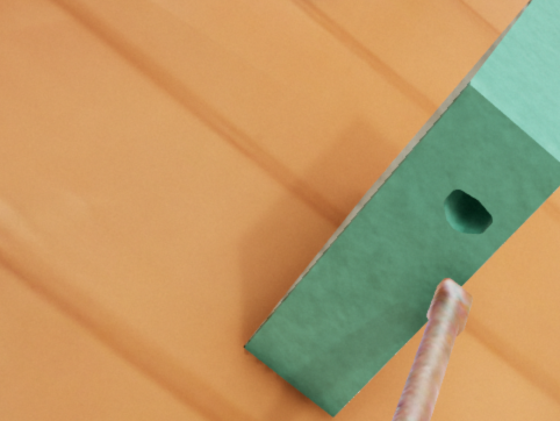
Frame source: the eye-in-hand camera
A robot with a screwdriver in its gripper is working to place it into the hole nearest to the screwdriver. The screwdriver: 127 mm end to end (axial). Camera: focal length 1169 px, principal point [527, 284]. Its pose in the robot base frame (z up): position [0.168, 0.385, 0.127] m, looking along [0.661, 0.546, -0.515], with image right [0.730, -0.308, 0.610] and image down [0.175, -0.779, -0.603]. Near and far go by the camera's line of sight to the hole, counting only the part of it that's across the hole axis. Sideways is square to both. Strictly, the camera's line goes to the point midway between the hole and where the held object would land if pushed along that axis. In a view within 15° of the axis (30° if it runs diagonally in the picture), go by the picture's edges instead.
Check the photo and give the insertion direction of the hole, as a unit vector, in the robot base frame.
[0.63, 0.77, 0.00]
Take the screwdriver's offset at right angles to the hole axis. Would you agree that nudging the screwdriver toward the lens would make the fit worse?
No
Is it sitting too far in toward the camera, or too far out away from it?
Too far out away from it
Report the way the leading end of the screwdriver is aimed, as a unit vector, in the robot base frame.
[0.59, 0.79, -0.16]
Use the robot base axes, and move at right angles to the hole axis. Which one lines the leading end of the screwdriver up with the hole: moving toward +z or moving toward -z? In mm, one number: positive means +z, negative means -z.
8
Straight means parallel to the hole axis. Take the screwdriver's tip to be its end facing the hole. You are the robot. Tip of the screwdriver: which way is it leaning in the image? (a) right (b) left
b
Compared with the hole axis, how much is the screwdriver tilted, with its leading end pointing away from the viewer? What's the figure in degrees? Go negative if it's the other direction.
8
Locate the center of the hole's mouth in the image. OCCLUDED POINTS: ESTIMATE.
[465, 214]
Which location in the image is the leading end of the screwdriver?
[455, 291]
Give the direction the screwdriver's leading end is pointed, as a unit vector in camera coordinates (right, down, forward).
[0.09, -0.42, 0.90]
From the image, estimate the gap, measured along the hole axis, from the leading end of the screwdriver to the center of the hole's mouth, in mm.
4
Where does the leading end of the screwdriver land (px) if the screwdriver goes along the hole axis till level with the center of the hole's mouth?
[462, 278]
